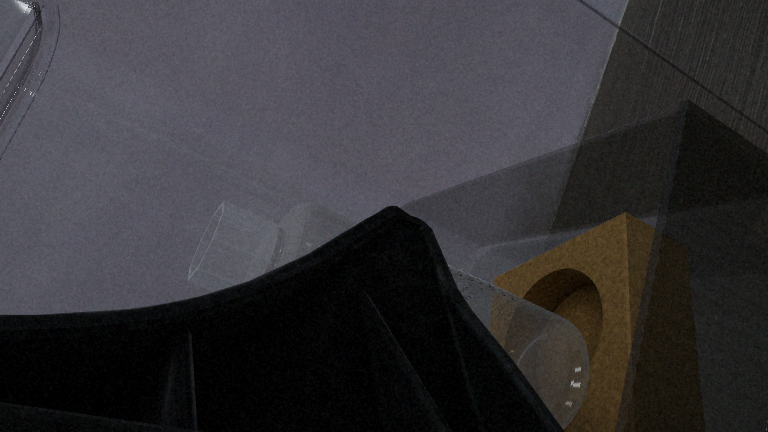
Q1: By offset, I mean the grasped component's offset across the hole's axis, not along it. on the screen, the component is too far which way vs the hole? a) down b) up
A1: a
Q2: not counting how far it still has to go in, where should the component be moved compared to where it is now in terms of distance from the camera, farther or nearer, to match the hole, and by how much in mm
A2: farther, 8 mm
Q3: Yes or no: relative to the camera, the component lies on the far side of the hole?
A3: No
